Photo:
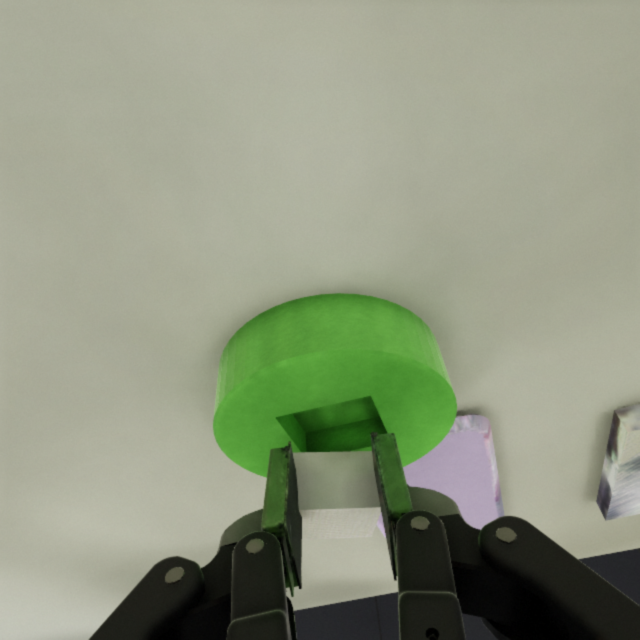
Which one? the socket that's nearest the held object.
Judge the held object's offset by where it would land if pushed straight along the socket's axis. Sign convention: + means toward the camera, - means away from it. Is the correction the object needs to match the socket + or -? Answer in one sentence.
The correction is +.
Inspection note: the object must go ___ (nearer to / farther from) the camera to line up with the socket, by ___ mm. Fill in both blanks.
Nearer to, 14 mm
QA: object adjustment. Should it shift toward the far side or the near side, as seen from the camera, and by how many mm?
Near side, 14 mm
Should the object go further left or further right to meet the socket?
right
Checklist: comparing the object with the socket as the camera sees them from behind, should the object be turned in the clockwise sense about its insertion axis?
No
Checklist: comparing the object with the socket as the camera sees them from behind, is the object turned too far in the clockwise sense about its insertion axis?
Yes
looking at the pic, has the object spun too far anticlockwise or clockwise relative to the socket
clockwise
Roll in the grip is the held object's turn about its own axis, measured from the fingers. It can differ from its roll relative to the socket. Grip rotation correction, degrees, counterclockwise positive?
+11.7°
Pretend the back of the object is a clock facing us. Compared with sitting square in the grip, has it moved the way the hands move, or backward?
It has moved the way the hands move, 11.7°.
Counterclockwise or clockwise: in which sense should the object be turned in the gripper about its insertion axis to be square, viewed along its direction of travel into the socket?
Counterclockwise
